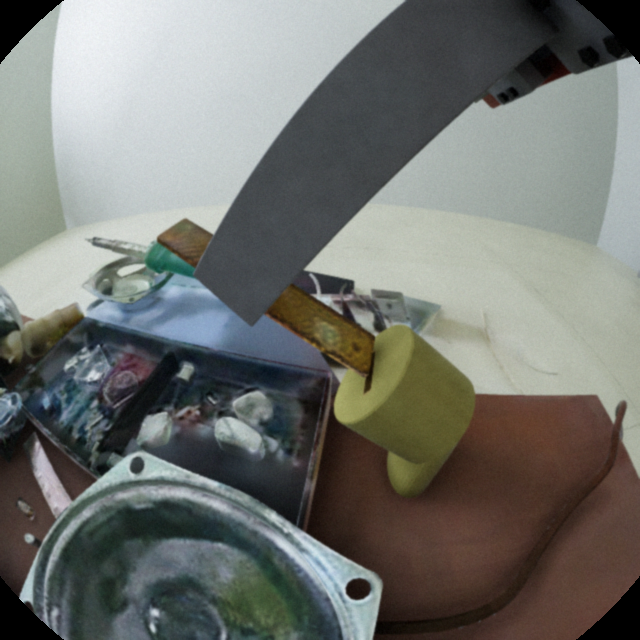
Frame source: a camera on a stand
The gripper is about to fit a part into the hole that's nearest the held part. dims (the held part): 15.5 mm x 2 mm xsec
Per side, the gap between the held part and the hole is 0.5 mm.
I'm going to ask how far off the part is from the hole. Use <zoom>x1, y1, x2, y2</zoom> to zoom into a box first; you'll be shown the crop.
<zoom>250, 260, 430, 440</zoom>
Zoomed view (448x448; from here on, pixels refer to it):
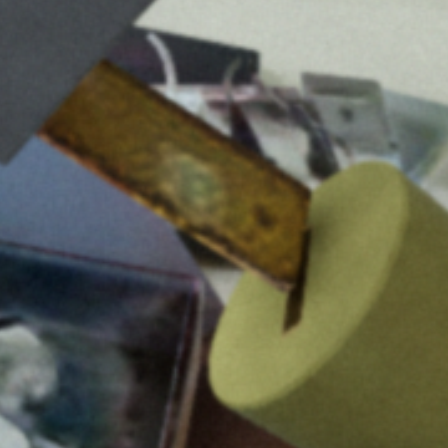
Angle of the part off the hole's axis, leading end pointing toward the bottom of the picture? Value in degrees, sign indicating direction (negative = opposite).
-4
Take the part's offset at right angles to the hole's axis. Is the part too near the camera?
No
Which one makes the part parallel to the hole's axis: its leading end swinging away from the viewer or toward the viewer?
Away
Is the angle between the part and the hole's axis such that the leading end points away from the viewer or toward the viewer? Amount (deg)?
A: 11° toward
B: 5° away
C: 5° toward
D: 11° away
C
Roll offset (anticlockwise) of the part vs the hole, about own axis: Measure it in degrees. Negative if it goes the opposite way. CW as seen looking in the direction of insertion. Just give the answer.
-10
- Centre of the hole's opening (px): [298, 277]
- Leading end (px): [304, 243]
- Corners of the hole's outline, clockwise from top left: [295, 239], [312, 225], [300, 322], [281, 335]
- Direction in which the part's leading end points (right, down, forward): [0.84, 0.53, 0.08]
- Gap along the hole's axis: 0.9 mm
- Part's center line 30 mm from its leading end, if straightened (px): [97, 90]
